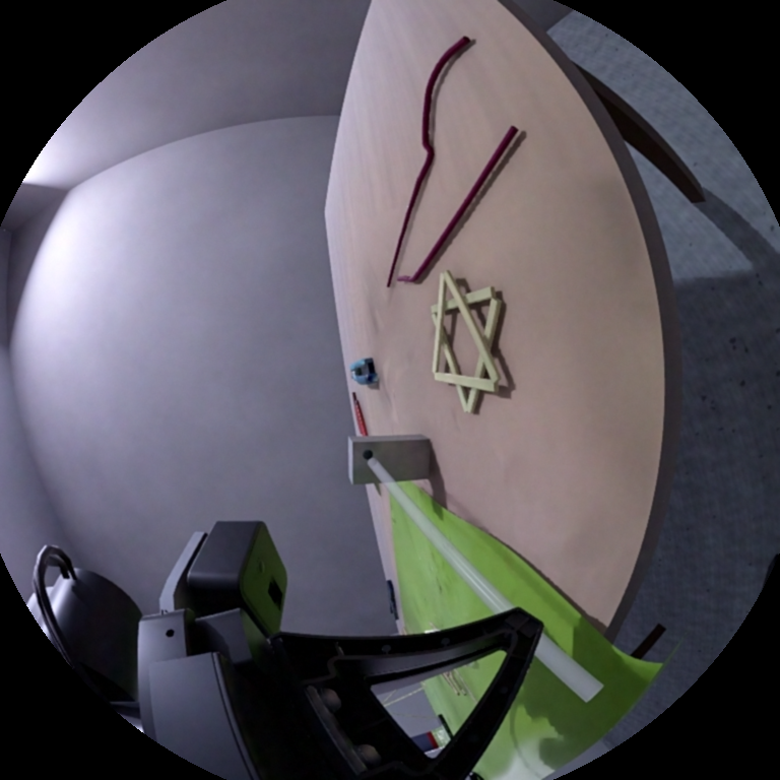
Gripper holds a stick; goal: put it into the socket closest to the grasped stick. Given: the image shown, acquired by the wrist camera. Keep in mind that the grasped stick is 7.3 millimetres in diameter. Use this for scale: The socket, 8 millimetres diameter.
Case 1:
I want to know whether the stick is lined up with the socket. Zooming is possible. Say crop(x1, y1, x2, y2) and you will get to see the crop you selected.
crop(310, 430, 420, 540)
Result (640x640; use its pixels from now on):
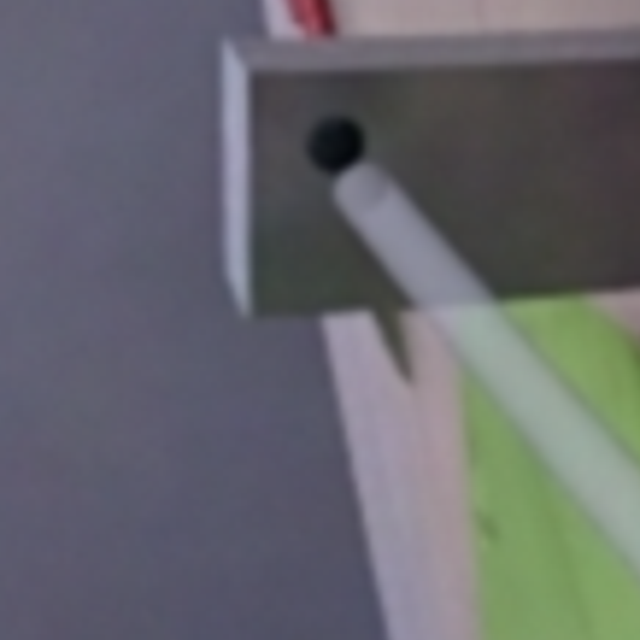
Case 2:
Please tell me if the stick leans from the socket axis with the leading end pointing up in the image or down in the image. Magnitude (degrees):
up, 9°
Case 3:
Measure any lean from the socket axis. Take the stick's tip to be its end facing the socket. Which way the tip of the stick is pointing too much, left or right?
It points too much to the left.
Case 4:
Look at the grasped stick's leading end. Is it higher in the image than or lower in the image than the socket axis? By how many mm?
lower, 5.3 mm
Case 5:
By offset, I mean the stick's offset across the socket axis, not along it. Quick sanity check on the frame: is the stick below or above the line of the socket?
Below
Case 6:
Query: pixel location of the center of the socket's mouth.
[336, 145]
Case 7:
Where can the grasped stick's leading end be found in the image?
[362, 189]
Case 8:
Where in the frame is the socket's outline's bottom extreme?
[336, 174]
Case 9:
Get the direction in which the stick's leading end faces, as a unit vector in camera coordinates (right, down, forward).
[-0.38, -0.19, 0.90]
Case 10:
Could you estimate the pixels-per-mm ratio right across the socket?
7.5
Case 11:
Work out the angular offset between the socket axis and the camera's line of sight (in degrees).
18°
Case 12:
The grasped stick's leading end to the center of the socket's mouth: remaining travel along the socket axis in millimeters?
3.4 mm
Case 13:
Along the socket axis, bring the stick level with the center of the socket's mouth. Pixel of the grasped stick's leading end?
[357, 182]
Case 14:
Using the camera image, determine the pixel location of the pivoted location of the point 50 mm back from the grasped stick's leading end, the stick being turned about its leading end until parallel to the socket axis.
[463, 322]
